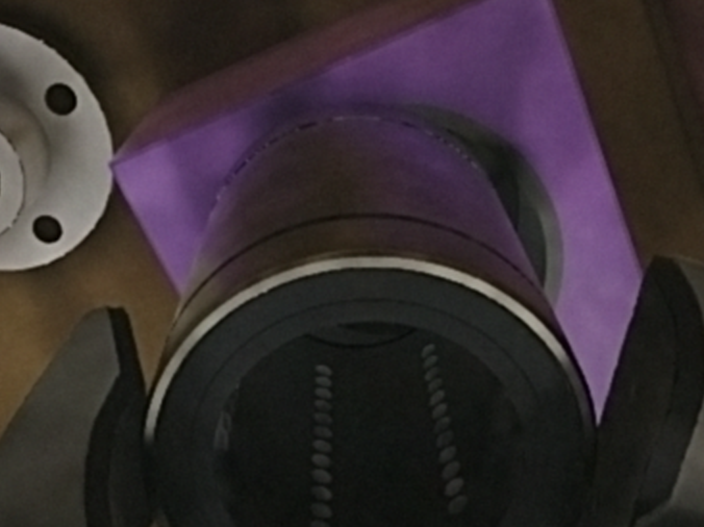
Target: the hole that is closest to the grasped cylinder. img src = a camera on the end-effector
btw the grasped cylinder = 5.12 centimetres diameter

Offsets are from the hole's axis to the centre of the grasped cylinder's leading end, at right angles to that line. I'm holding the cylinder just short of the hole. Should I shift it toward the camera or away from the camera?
I should shift it away from the camera.
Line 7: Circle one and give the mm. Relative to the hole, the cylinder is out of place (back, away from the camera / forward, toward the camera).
Forward, toward the camera, 6 mm
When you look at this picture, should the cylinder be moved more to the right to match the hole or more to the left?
right
